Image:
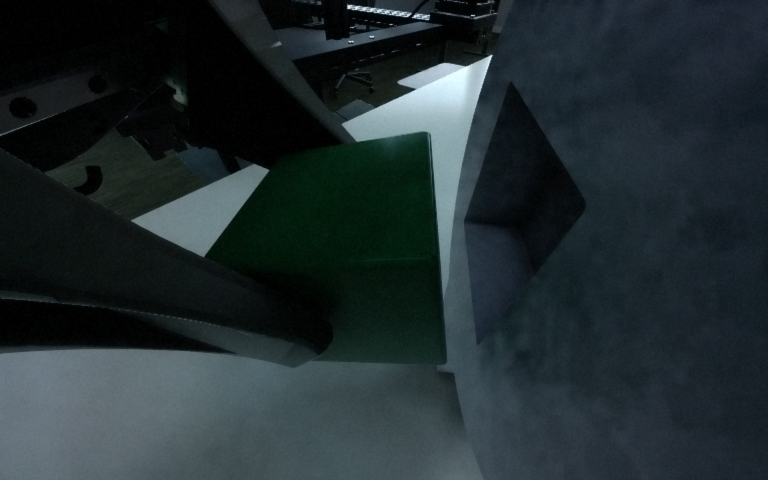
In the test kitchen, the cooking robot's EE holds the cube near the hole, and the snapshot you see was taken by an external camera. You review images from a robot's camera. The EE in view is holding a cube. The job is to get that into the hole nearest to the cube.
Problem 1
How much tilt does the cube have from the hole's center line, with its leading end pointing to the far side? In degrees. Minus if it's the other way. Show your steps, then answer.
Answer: If it were straight, the cube would be seen about 83° from end-on
It's seen about 90° from end-on
Its back end leans 90 - 83 = 7° to the far side, so its leading end points to the near side
So: -7

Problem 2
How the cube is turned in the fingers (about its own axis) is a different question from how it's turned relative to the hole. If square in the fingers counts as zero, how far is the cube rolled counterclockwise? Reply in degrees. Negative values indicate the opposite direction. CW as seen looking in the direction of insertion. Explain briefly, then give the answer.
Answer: Across its leading end, its midline runs from [435, 197] to [444, 330]
Square in the fingers, that would run from [435, 196] to [444, 330]
So it's rolled about 1° counterclockwise
So: 1

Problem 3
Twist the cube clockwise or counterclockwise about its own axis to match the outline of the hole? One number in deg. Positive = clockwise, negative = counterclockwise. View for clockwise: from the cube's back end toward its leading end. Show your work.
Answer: Across its leading end, its midline runs from [435, 197] to [444, 330]
Matched to the hole, that would run from [435, 196] to [444, 331]
So it's rolled about 1° counterclockwise
So: 1

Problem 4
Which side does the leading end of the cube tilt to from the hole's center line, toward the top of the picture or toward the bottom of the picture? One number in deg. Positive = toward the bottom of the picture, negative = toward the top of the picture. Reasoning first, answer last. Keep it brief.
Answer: Leading end at [439, 248]
30 mm back along its center line: [343, 254]
If it were straight, that would be at [339, 238]
The difference has a component of 17.2 px toward the bottom of the picture
At about 3.2 px/mm, that's 17.2 / 3.2 = 5.4 mm
Its back end leans asin(5.4 / 30) = 10° that way, so its leading end points toward the top of the picture
So: -10

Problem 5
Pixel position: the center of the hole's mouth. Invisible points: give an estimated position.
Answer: [493, 217]

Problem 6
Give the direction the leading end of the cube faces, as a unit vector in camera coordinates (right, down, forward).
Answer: [0.97, -0.07, -0.22]

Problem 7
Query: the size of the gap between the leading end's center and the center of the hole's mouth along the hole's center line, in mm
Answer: 13.5

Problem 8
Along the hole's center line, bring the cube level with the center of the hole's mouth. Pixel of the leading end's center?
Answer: [486, 253]

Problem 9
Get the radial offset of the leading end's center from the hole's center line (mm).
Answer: 10.4
